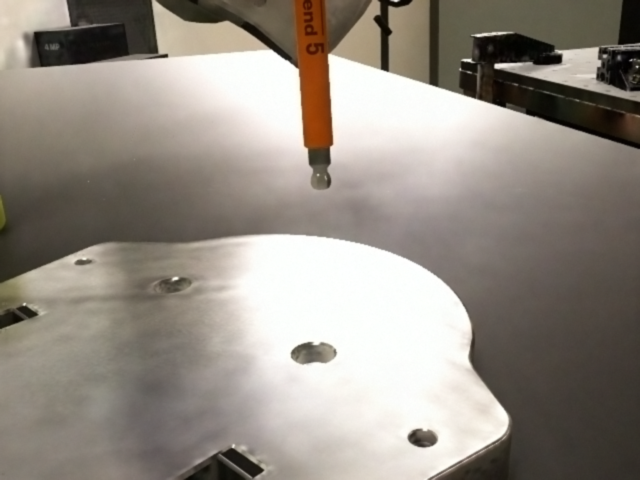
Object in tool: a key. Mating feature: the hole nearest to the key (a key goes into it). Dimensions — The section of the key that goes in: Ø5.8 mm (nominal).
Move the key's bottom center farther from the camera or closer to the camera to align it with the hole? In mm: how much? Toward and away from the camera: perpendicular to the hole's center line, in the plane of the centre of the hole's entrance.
5.8 mm closer

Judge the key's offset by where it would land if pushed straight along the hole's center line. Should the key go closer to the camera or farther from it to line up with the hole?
Closer

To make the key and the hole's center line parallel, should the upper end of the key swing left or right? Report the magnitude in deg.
1° right

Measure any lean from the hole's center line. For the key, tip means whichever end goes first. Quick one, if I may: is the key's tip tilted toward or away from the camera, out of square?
Toward

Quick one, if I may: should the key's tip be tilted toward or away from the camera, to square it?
Away

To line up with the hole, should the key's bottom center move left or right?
left

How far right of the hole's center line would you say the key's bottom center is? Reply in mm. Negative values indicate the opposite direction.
4.3

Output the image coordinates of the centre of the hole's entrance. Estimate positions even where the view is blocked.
(313, 353)

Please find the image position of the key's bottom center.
(321, 188)

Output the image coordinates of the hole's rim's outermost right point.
(334, 352)

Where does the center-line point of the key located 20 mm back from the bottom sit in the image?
(316, 112)

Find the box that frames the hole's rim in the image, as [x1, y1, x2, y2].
[292, 342, 334, 364]

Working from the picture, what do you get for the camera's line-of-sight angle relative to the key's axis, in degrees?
78

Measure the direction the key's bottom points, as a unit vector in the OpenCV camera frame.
[0.06, 0.96, 0.28]

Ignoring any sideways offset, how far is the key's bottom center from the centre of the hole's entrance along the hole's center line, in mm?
46.3 mm

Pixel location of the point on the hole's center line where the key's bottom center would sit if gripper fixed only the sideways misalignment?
(305, 196)

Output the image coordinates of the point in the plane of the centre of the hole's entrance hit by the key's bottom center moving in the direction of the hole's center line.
(328, 342)
